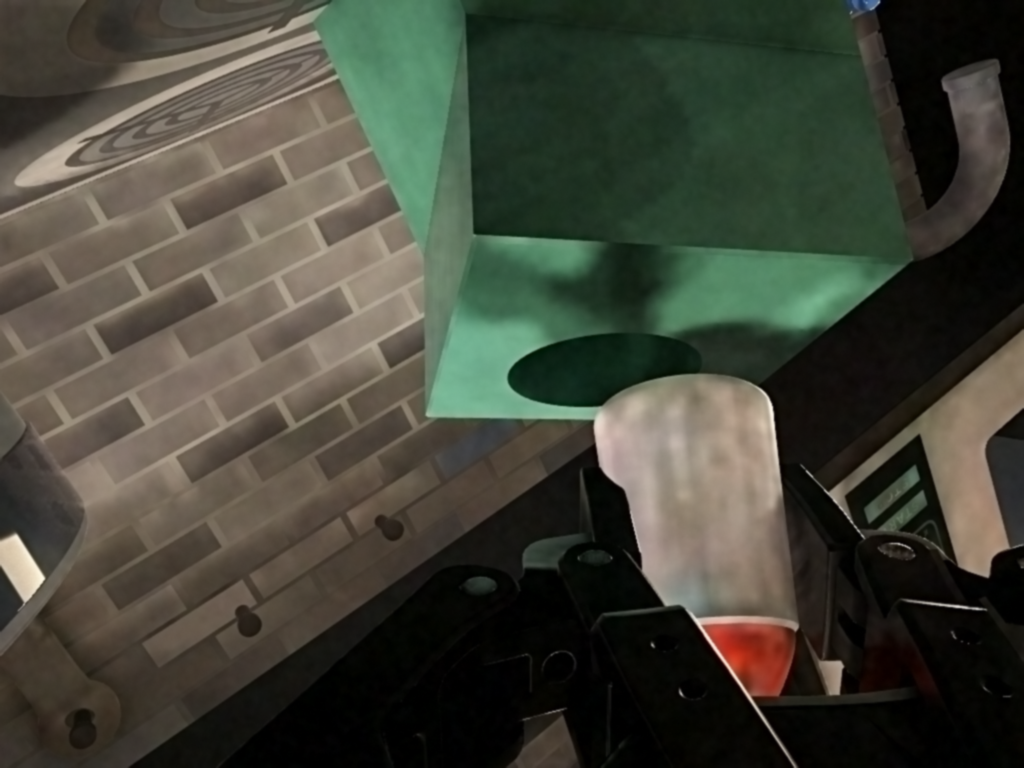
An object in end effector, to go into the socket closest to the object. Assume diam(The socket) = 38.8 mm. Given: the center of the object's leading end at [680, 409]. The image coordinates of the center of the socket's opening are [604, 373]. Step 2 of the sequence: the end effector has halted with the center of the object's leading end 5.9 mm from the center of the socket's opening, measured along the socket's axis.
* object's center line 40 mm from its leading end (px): [705, 605]
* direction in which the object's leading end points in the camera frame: [-0.03, -0.89, 0.45]
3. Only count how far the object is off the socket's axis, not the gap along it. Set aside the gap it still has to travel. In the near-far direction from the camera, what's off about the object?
It's too far from the camera.
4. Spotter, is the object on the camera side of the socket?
No
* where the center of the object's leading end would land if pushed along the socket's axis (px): [676, 382]
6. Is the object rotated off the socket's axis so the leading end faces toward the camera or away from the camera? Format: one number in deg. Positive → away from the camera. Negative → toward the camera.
+5
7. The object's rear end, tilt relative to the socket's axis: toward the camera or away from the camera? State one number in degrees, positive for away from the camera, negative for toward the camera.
-5
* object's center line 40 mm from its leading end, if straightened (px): [706, 608]
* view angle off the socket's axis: 68 degrees
